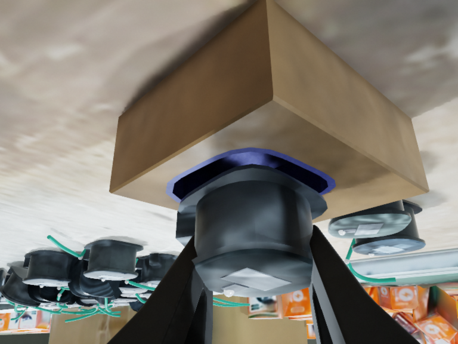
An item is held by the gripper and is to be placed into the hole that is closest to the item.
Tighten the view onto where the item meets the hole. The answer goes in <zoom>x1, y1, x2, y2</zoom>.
<zoom>120, 70, 390, 340</zoom>
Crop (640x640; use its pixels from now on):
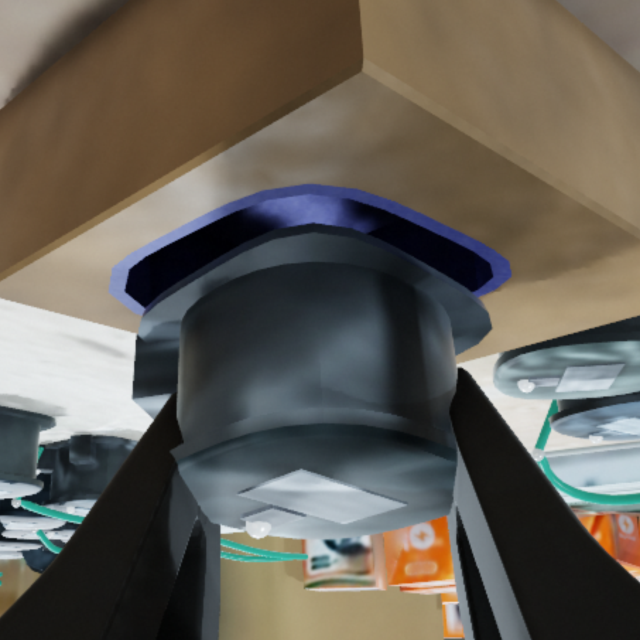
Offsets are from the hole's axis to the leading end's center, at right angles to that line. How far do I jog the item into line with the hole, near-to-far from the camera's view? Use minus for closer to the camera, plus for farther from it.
-3.7 mm
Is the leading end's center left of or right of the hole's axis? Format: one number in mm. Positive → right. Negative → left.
0.4
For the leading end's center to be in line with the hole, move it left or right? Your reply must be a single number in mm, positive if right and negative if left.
-0.4
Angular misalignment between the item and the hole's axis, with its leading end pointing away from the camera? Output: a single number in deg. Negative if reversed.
9
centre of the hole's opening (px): (299, 284)
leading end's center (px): (304, 325)
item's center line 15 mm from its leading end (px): (309, 445)
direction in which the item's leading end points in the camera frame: [-0.01, -0.84, 0.55]
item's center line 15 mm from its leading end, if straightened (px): (308, 451)
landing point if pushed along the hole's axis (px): (303, 295)
